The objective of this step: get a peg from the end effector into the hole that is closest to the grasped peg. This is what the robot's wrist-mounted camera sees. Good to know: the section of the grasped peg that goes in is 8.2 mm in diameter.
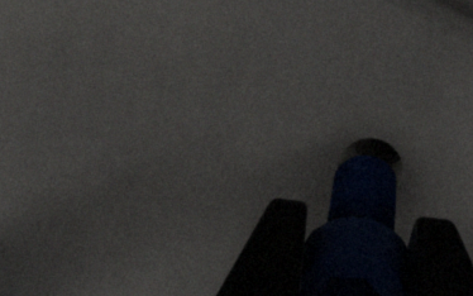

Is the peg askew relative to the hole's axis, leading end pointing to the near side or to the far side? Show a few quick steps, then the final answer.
Leading end at (365, 180)
20 mm back along its center line: (356, 260)
If it were straight, that would be at (344, 243)
The difference has a component of 12.7 px to the far side
At about 8.0 px/mm, that's 12.7 / 8.0 = 1.6 mm
Its back end leans asin(1.6 / 20) = 5° that way, so its leading end points to the near side
Final answer: Near side

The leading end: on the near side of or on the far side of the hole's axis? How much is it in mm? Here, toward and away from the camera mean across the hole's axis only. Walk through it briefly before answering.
Leading end at (365, 180), hole at (370, 169)
Gap along the axis ≈ 9.0 mm
Pushed straight in, it lands at (372, 157)
Its miss has a component of 12.2 px to the near side
Scale that way ≈ 6.78 px/mm
Offset = 12.2 / 6.78 = 1.8 mm
Final answer: 1.8 mm to the near side

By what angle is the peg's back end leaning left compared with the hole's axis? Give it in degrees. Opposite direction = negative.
-6

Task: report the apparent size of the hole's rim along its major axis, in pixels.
65

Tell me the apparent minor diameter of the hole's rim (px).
60

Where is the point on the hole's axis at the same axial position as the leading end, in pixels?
(362, 193)

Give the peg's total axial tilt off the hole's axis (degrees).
7
